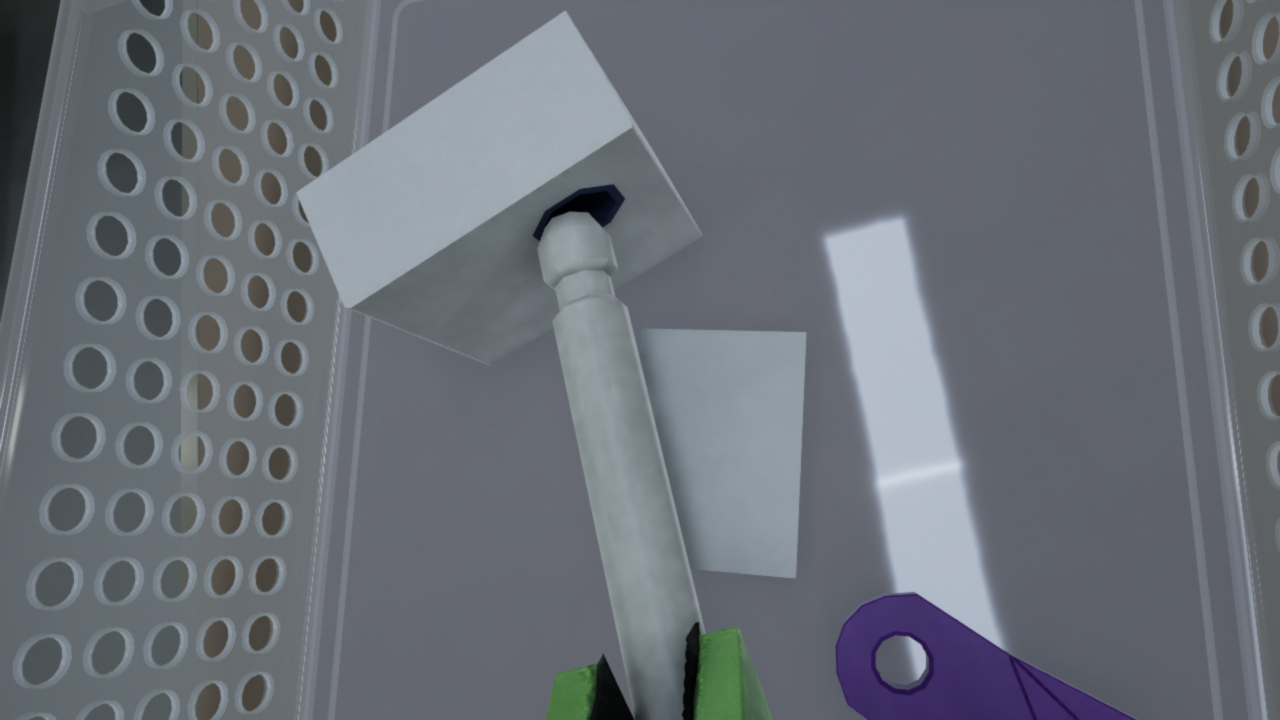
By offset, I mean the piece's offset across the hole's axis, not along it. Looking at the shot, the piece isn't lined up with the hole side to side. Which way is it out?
Left

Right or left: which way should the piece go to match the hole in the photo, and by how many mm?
Right, 2.0 mm

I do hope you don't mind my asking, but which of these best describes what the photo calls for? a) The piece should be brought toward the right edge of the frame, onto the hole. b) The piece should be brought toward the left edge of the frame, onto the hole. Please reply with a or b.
a

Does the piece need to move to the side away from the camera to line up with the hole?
Yes

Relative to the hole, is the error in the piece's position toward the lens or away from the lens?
Toward the lens

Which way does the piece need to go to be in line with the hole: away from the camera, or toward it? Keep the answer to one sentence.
It needs to go away from the camera.

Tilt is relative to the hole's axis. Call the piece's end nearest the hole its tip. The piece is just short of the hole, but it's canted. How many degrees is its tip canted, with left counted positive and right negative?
-14°

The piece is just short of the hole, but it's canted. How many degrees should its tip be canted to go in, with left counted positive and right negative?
+14°
